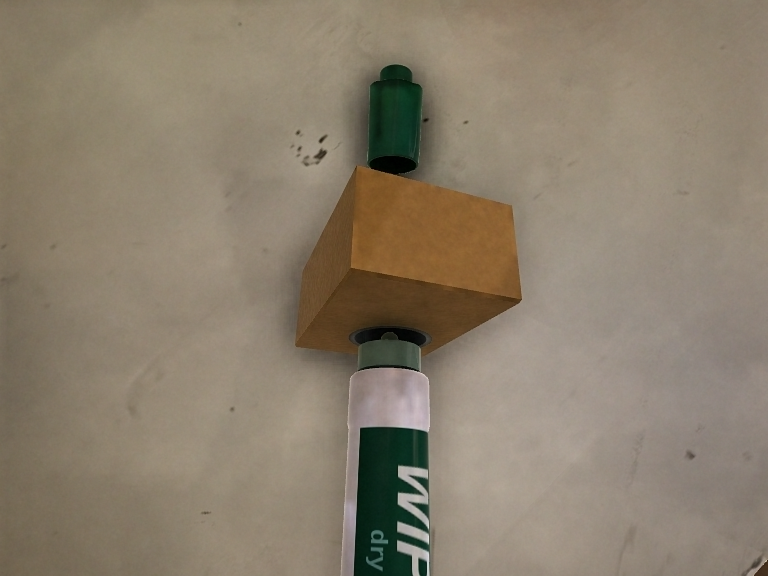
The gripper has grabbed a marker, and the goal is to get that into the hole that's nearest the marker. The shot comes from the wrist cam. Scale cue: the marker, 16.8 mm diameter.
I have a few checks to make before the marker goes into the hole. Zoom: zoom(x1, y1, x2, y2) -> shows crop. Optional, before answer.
zoom(170, 156, 590, 576)
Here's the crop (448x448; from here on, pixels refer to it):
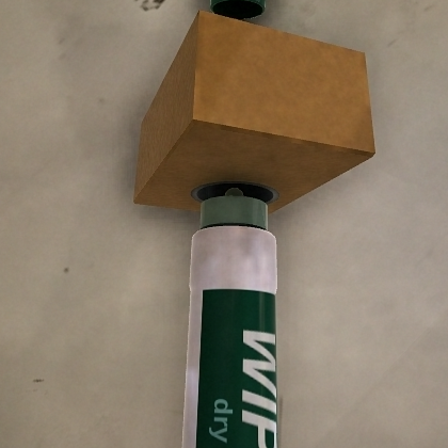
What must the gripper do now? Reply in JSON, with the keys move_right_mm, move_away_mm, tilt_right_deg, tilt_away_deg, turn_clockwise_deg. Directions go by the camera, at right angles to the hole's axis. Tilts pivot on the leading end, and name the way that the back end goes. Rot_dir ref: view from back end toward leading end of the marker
{"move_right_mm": 0.2, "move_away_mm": 9.3, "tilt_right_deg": 0, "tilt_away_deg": 1, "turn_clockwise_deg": 0}
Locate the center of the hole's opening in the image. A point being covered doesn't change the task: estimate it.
(234, 195)
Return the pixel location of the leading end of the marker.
(234, 188)
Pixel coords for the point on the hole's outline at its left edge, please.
(196, 194)
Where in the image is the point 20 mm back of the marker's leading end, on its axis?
(232, 287)
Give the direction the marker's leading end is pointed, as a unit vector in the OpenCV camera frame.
[0.02, -0.91, 0.42]
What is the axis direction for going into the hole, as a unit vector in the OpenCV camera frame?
[0.02, -0.92, 0.40]
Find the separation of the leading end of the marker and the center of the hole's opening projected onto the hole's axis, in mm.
1.3 mm
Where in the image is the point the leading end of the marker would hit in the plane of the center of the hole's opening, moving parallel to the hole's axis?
(234, 182)
